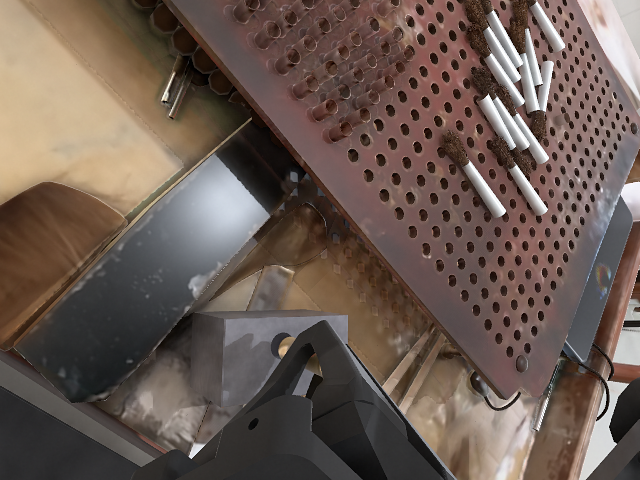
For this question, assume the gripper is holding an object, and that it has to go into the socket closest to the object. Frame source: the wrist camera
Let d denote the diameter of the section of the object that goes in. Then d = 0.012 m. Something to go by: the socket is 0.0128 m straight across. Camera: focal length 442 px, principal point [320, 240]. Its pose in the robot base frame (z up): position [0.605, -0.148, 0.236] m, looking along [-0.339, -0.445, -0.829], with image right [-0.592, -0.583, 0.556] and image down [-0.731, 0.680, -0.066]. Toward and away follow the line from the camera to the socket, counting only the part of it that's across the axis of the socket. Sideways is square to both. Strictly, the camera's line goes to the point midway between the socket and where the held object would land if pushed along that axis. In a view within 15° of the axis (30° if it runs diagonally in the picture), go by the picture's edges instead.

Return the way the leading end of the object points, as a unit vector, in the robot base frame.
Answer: [0.01, -0.01, -1.00]
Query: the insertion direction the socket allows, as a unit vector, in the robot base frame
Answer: [0.00, 0.00, -1.00]
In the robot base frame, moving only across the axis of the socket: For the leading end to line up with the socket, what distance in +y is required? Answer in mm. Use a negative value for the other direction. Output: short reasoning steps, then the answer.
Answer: Move down in the image ≈ -0.7 mm, along [-0.45, 0.90, 0.00]
Move away from the camera ≈ 4.4 mm, along [-0.90, -0.45, 0.00]
y: -0.7 × 0.9 + 4.4 × -0.45 = -2.6 mm
Answer: -2.6
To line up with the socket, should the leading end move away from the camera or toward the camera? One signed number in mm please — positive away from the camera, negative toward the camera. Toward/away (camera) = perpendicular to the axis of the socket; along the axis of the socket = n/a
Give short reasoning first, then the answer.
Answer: Leading end at [288, 349], socket at [282, 345]
Gap along the axis ≈ 13.7 mm
Pushed straight in, it lands at [274, 345]
Its miss has a component of 8.0 px toward the camera
Scale that way ≈ 1.8 px/mm
Offset = 8.0 / 1.8 = 4.4 mm
Answer: 4.4
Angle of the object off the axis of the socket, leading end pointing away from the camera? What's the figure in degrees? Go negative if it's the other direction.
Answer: 0
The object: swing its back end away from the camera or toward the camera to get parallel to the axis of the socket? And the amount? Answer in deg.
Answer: 0°
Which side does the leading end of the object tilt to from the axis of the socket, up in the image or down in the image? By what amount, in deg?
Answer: 1° up
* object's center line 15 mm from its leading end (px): [306, 354]
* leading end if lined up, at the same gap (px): [297, 349]
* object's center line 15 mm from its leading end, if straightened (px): [306, 354]
